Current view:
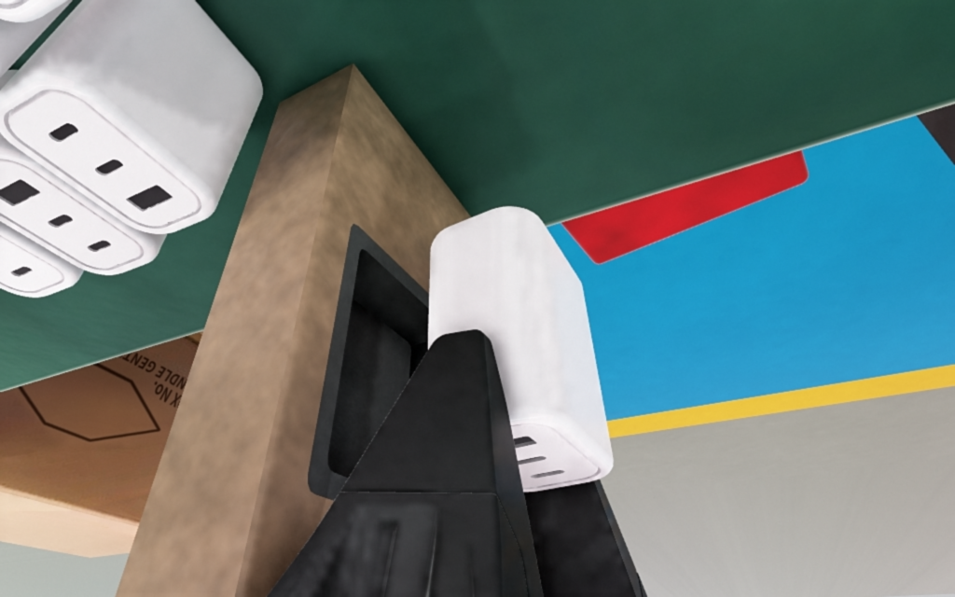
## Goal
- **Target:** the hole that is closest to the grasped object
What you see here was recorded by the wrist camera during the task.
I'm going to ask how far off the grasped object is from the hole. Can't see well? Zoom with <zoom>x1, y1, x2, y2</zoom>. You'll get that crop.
<zoom>150, 67, 680, 597</zoom>
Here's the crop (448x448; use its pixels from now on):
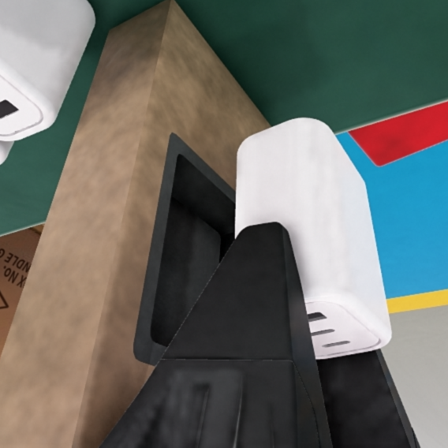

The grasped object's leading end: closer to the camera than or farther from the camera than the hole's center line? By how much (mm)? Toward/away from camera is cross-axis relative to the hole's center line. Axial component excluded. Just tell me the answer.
2.3 mm farther

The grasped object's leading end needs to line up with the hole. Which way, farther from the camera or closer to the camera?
Closer

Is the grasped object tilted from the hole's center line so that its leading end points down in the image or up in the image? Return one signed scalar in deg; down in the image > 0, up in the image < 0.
2

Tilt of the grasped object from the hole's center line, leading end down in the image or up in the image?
Down

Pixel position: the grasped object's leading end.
(264, 255)

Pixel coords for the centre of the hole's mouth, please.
(216, 268)

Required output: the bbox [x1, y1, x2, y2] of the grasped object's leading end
[227, 152, 296, 360]

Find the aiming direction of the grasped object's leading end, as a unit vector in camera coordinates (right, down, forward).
[-0.88, 0.30, 0.37]

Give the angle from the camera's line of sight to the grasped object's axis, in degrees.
65

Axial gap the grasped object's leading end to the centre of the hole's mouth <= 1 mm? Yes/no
No

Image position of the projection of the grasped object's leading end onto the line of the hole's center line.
(261, 257)

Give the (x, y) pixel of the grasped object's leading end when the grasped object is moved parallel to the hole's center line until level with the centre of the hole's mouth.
(220, 265)
